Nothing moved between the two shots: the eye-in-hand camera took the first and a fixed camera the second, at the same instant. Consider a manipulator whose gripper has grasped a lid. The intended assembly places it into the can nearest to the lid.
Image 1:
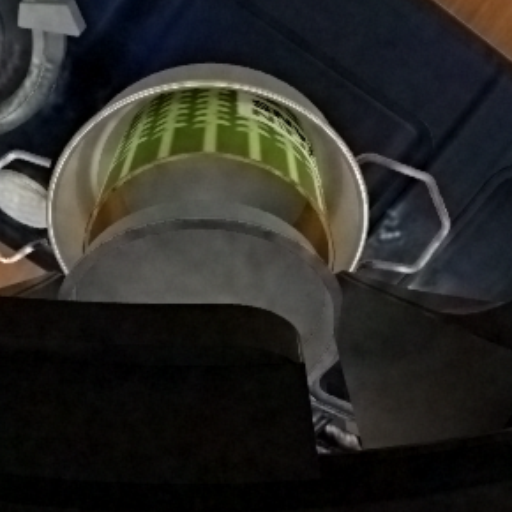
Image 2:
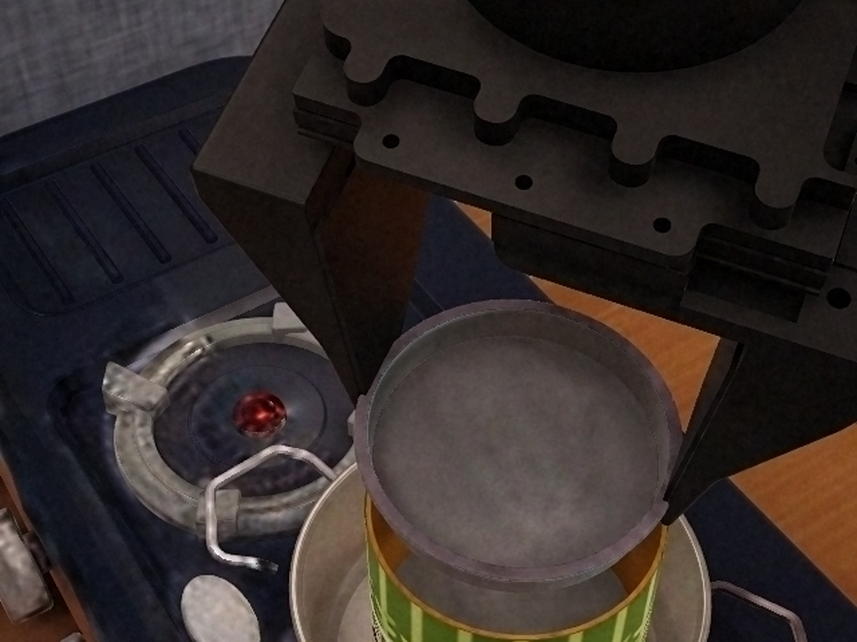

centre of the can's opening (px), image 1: (207, 263)
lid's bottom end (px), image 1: (200, 301)
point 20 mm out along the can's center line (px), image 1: (204, 311)
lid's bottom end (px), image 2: (514, 458)
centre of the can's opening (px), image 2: (516, 505)
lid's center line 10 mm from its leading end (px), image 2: (518, 432)
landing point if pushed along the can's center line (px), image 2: (510, 504)
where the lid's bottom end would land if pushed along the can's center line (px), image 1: (203, 264)
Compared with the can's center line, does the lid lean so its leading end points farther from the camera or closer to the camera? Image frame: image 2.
farther
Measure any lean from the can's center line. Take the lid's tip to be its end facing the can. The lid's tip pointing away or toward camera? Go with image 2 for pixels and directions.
away
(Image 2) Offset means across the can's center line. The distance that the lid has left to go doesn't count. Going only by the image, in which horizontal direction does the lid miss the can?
Leftward
